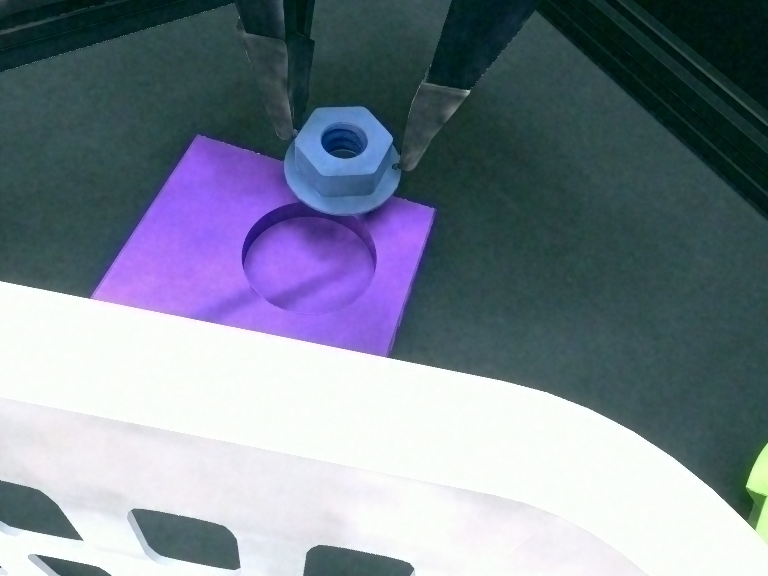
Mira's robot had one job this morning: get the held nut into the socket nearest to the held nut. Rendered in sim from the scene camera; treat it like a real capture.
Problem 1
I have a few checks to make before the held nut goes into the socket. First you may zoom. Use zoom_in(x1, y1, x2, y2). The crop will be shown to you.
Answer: zoom_in(120, 0, 490, 370)
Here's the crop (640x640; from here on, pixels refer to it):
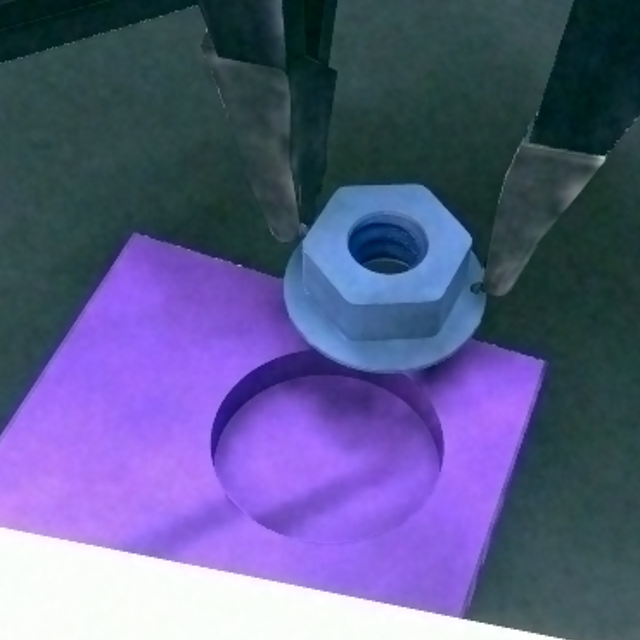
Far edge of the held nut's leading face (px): [389, 214]
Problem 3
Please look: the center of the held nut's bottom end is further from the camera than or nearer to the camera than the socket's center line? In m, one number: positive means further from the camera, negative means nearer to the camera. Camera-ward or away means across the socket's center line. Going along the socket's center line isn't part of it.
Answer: 0.0225
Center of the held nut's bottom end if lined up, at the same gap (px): [329, 396]
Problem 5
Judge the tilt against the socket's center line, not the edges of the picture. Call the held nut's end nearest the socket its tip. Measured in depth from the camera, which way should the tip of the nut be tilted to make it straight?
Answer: Toward the camera
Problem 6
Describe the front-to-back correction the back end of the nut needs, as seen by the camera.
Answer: Leaning away from the camera
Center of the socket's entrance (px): [328, 440]
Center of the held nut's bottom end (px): [385, 291]
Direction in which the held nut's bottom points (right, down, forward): [-0.09, 0.46, 0.88]
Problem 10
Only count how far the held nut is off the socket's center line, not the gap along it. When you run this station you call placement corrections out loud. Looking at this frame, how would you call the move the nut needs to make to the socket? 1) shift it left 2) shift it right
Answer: 1
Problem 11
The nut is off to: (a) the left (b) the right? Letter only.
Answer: b
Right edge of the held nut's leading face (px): [485, 297]
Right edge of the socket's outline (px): [444, 447]
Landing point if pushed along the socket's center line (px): [381, 338]
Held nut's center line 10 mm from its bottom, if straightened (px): [389, 249]
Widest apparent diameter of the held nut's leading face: 202 px
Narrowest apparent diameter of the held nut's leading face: 160 px
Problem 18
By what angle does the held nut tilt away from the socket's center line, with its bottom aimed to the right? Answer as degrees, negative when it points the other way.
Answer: 1
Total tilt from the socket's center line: 4 deg
